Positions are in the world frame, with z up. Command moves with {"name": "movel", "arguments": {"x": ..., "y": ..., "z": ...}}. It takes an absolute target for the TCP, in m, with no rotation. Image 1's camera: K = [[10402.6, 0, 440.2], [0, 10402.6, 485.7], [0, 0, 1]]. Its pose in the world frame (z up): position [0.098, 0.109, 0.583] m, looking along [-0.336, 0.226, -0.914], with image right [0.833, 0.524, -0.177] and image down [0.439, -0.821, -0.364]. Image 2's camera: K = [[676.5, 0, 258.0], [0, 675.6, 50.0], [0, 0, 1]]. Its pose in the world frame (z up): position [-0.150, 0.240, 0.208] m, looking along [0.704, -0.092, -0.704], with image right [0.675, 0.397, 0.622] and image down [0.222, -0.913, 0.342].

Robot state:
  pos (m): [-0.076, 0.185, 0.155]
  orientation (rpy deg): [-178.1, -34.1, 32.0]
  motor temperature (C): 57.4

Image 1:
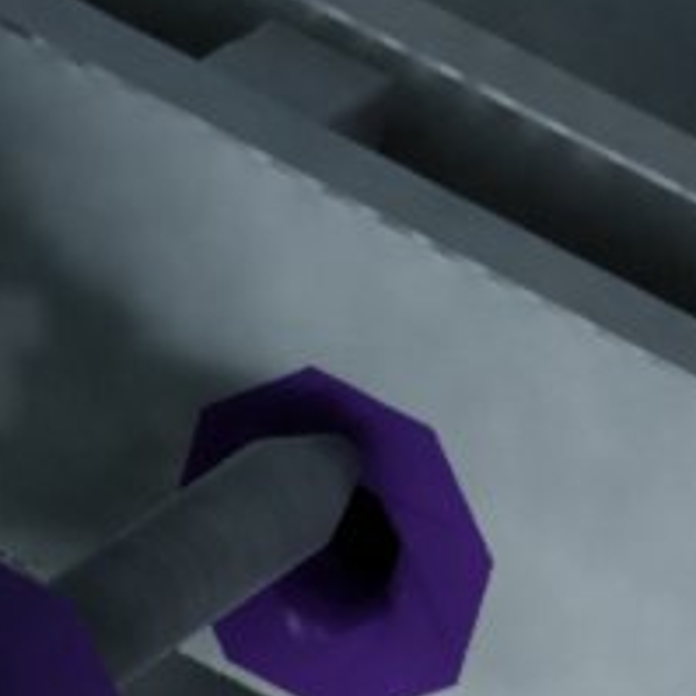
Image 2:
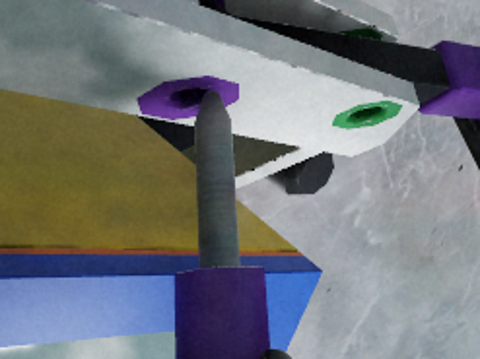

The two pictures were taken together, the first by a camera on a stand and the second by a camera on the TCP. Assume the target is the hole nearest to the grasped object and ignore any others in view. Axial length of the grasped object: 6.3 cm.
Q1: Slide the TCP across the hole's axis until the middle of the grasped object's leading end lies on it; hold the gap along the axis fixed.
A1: {"name": "movel", "arguments": {"x": -0.076, "y": 0.181, "z": 0.151}}

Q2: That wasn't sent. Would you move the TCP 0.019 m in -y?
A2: {"name": "movel", "arguments": {"x": -0.076, "y": 0.166, "z": 0.155}}
